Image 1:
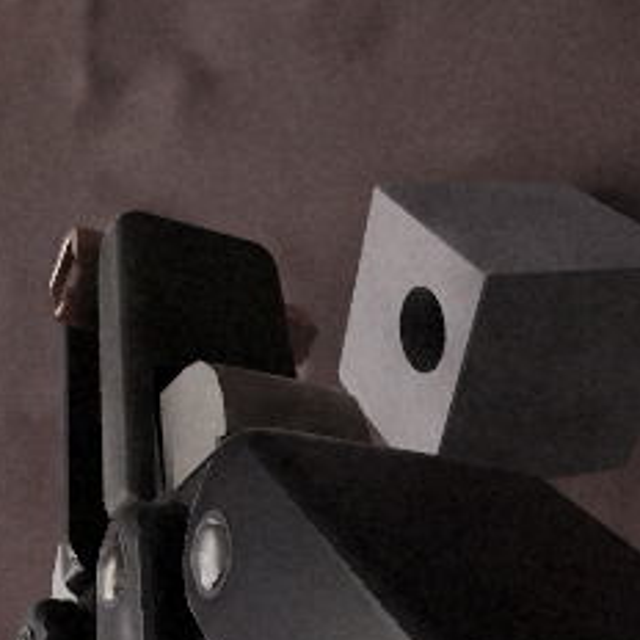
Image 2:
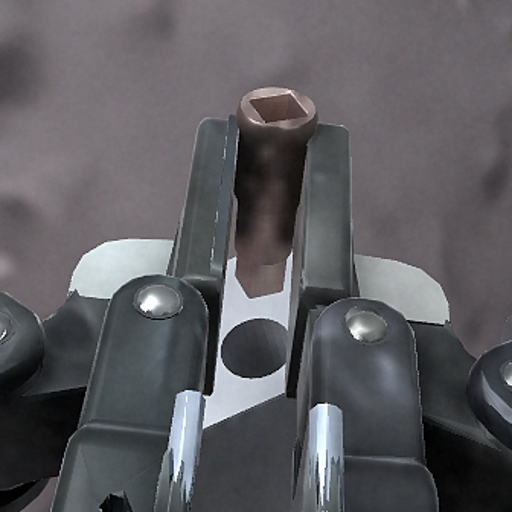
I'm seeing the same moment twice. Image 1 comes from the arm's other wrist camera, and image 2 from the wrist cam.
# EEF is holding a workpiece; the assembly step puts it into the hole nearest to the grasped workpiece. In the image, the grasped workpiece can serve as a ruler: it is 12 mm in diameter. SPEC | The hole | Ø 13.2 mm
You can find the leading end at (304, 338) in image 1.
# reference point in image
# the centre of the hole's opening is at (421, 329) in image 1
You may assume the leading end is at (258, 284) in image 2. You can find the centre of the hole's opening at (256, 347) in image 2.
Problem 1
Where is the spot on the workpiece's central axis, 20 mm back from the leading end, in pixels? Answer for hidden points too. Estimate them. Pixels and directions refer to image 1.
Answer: (169, 301)

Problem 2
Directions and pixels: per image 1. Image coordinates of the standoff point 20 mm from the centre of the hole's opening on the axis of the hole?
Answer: (298, 338)

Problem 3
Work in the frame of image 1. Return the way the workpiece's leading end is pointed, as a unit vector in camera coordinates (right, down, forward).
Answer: [0.88, 0.24, 0.41]

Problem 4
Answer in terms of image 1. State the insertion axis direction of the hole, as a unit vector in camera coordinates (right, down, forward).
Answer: [0.94, -0.06, 0.34]

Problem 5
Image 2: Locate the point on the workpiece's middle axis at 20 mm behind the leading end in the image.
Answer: (269, 185)

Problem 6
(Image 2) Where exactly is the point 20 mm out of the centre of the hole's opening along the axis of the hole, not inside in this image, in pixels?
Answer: (234, 277)

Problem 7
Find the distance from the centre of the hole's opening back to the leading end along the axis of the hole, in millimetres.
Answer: 21

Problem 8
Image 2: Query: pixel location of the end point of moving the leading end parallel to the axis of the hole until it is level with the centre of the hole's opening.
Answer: (280, 360)

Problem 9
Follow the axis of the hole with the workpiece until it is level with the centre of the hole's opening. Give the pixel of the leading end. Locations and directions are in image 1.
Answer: (440, 328)

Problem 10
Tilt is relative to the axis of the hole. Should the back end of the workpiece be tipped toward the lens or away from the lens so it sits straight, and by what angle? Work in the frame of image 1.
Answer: Away from the lens, 6°

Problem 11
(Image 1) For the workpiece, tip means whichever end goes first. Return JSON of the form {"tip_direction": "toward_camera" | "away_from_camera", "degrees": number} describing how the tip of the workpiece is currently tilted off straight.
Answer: {"tip_direction": "away_from_camera", "degrees": 6}

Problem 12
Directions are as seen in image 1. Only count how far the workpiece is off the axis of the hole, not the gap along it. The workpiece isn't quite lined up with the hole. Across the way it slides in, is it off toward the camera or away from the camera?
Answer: toward

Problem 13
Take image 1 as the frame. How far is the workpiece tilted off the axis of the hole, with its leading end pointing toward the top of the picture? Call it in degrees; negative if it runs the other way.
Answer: -17

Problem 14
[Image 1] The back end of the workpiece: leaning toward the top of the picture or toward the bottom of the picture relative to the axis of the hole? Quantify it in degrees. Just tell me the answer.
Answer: 17 deg up

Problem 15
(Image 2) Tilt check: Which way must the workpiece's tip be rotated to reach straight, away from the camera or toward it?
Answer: The tip must be rotated 7° away from the camera.
